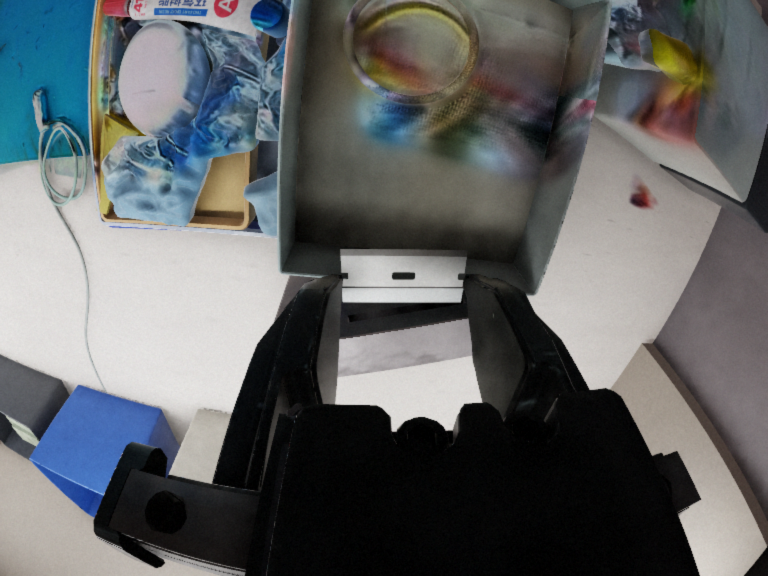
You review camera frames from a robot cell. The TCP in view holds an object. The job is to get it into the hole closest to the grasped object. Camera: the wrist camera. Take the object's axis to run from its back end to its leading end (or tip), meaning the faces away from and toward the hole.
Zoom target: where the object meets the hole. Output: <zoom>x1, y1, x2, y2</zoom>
<zoom>310, 210, 530, 430</zoom>
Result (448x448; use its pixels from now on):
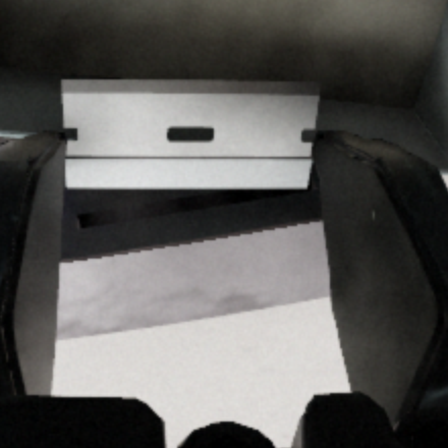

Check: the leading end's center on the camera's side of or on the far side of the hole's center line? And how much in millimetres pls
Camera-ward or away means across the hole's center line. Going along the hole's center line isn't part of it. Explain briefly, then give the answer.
Leading end at (187, 188), hole at (196, 202)
Gap along the axis ≈ 7.1 mm
Pushed straight in, it lands at (193, 222)
Its miss has a component of 18.9 px towards the camera
Scale that way ≈ 3.55 px/mm
Offset = 18.9 / 3.55 = 5.3 mm
Answer: Camera's side, 5.3 mm

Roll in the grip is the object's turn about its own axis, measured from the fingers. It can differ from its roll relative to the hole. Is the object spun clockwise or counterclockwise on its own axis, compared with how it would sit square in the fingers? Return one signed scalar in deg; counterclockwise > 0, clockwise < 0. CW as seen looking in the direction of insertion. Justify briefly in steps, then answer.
Across its leading end, its midline runs from (67, 187) to (306, 188)
Square in the fingers, that would run from (67, 187) to (306, 188)
So it's rolled about 0°
Answer: 0

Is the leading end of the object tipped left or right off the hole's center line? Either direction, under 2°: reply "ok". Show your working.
Leading end at (187, 188)
10 mm back along its center line: (190, 134)
If it were straight, that would be at (179, 135)
The difference has a component of 10.7 px right
At about 6.52 px/mm, that's 10.7 / 6.52 = 1.6 mm
Its back end leans asin(1.6 / 10) = 9° that way, so its leading end points left
Answer: Left

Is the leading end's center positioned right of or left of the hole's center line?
Left

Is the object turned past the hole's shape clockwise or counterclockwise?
clockwise

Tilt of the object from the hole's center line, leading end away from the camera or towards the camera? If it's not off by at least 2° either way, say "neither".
neither

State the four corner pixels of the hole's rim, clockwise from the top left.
(77, 214), (311, 176), (317, 189), (76, 229)

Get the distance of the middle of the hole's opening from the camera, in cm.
12.1 cm

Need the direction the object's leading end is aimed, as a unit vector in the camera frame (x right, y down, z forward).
[-0.01, 0.84, 0.55]

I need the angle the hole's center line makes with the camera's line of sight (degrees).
54°

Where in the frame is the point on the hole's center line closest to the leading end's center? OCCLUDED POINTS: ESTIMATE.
(191, 169)
